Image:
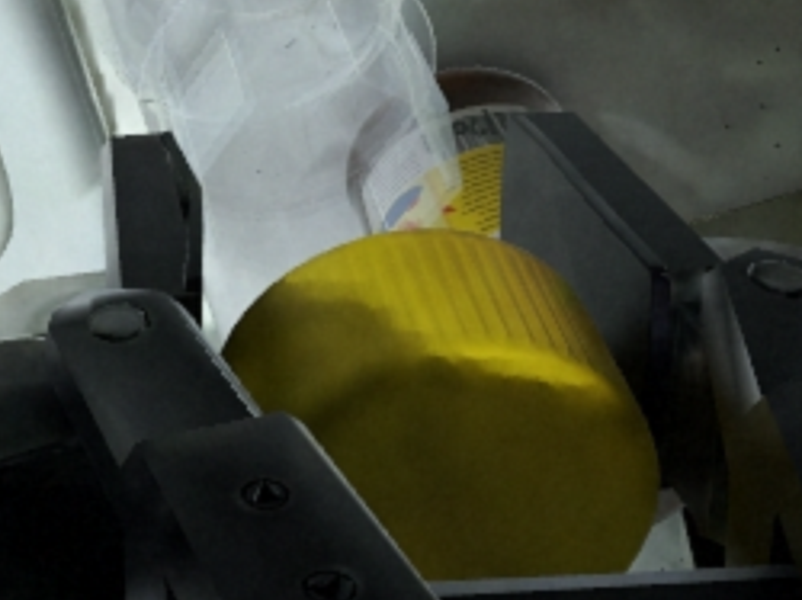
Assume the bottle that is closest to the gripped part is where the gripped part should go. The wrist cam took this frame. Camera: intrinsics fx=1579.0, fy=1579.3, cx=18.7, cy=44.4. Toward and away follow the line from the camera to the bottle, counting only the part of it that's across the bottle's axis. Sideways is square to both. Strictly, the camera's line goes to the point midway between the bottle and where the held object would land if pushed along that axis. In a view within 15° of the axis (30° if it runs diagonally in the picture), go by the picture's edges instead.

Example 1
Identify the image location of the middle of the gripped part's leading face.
(402, 388)

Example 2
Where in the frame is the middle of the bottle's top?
(326, 184)

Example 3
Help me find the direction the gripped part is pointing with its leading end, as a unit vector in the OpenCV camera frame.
[-0.02, -0.45, 0.89]

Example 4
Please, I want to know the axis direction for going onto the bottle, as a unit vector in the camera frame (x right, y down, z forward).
[-0.08, -0.57, 0.82]

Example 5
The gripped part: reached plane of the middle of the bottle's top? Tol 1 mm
no

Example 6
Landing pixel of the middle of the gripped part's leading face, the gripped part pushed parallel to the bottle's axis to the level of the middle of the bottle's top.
(330, 194)

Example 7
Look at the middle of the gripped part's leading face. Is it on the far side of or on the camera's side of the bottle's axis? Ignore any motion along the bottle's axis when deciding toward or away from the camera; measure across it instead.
far side

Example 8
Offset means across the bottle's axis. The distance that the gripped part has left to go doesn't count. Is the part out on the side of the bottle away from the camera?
Yes

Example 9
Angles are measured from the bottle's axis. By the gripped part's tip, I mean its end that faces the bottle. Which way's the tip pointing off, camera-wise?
Away from the camera.

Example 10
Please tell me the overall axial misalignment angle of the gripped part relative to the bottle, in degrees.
9 degrees
